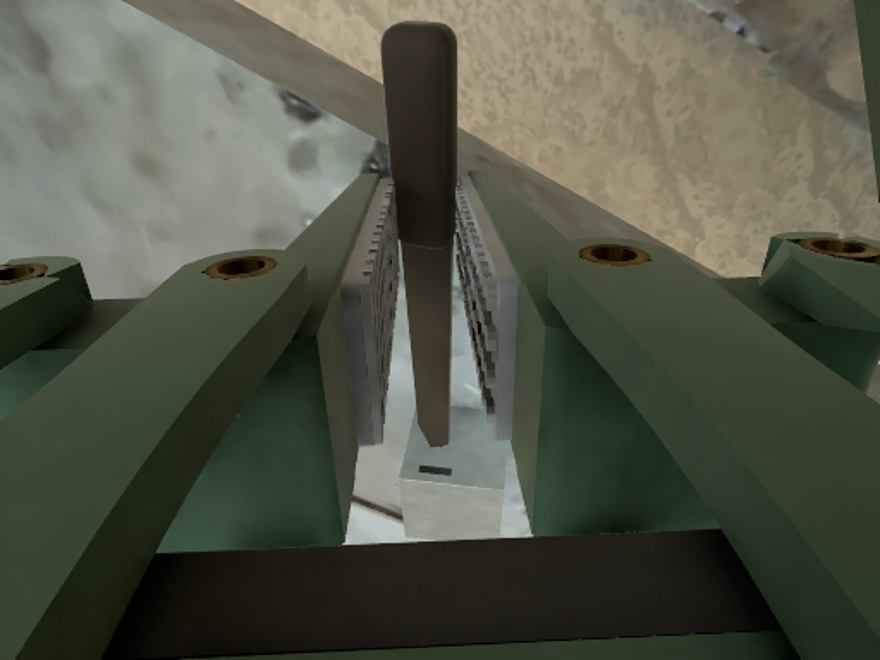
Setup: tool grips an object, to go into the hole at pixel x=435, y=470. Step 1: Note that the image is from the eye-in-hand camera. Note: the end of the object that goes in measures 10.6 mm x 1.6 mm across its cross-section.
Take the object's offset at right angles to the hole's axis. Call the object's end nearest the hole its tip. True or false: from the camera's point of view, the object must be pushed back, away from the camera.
True
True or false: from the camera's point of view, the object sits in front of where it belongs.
True
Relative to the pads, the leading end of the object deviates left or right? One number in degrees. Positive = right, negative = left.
+0.2
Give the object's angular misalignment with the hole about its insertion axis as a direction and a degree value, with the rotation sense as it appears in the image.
clockwise 10.8 deg
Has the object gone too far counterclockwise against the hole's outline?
No
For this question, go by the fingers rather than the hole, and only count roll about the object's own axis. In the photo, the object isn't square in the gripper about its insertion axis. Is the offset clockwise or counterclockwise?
Clockwise
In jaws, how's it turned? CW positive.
+21.2°
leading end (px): (434, 446)
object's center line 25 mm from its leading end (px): (431, 392)
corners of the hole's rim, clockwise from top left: (419, 465), (452, 468), (450, 475), (418, 472)
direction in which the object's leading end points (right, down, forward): [0.02, 0.78, 0.63]
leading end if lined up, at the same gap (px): (433, 423)
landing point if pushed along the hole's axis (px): (436, 493)
